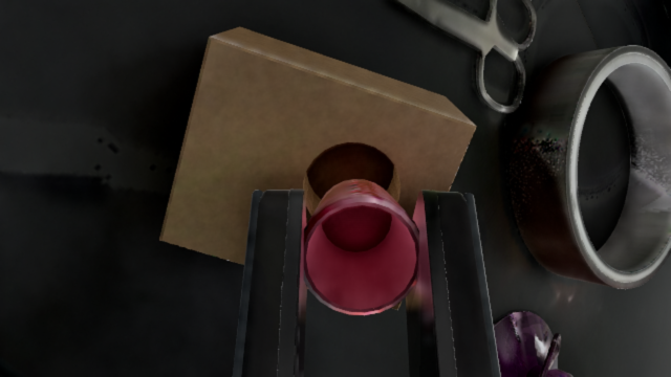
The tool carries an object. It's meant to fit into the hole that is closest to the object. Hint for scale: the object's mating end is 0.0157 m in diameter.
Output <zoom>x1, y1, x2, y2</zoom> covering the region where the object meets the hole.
<zoom>240, 70, 510, 340</zoom>
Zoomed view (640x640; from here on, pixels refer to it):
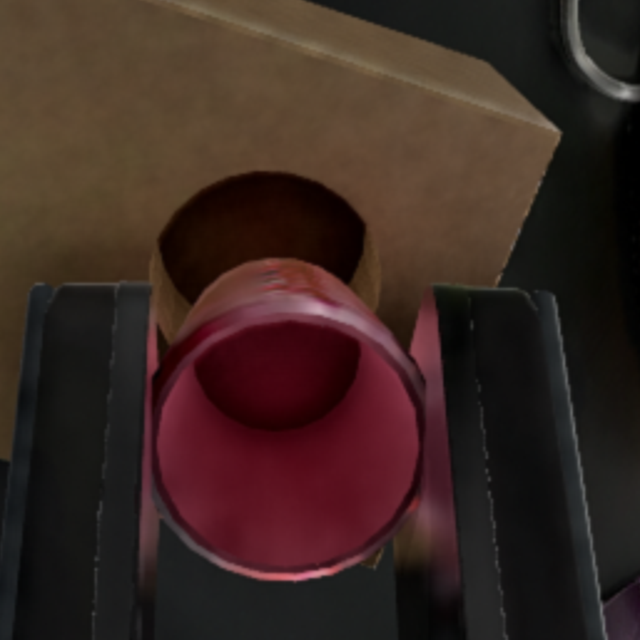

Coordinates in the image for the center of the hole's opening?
[264, 283]

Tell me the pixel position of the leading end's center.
[275, 344]

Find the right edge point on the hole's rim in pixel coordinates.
[382, 274]

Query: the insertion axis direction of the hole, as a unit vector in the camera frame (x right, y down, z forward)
[0.01, -0.34, 0.94]

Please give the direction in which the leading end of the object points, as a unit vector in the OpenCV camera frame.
[0.00, -0.24, 0.97]

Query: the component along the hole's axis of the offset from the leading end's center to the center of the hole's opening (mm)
5.3 mm

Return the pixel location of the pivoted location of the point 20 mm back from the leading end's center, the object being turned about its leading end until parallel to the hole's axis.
[286, 478]

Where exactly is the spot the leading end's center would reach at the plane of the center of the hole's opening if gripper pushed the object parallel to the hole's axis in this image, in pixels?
[273, 317]

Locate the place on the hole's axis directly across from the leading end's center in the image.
[266, 308]

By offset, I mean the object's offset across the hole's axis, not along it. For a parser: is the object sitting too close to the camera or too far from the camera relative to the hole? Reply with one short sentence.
It is too far from the camera.

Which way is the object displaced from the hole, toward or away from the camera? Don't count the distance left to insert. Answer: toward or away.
away

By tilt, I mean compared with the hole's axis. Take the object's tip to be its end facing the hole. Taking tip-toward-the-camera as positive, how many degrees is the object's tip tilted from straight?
-6 degrees
